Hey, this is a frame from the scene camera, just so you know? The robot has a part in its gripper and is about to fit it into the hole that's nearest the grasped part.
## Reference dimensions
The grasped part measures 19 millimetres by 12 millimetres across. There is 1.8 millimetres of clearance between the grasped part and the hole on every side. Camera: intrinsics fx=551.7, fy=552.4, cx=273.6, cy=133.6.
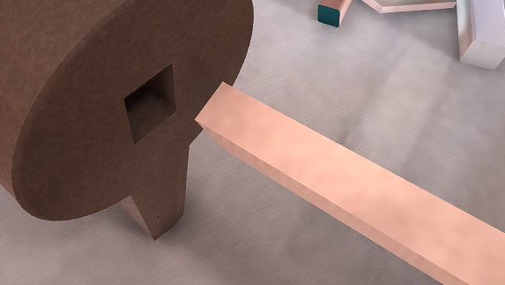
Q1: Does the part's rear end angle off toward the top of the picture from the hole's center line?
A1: Yes
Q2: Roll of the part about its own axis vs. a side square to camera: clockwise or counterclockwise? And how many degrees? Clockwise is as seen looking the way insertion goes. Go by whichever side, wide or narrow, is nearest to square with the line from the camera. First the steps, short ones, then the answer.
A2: Across its leading end, its midline runs from (209, 135) to (235, 98)
Square to the camera, that would run from (211, 136) to (234, 97)
So it's rolled about 11° clockwise
Answer: Clockwise, 11°
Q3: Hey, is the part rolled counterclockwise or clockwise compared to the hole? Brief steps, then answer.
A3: Across its leading end, its midline runs from (209, 135) to (235, 98)
Matched to the hole, that would run from (207, 131) to (237, 103)
So it's rolled about 19° counterclockwise
Answer: Counterclockwise
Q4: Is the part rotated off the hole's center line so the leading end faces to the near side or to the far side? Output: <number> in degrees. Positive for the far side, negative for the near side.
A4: +13
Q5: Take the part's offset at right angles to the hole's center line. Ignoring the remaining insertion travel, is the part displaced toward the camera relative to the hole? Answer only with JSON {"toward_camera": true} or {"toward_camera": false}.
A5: {"toward_camera": false}
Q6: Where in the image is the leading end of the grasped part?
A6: (222, 116)
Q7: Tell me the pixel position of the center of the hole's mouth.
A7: (152, 105)
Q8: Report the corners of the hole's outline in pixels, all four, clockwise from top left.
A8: (123, 98), (172, 62), (176, 111), (134, 144)
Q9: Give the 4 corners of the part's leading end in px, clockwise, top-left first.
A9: (222, 81), (247, 114), (223, 148), (194, 119)
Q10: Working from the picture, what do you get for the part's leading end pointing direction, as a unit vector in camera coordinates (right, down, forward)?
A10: [-0.77, -0.44, 0.46]
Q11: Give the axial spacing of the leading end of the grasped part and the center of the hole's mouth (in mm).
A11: 15.2 mm
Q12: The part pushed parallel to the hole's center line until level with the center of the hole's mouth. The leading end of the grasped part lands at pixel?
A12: (182, 83)
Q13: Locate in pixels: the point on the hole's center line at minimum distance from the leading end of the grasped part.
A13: (193, 141)
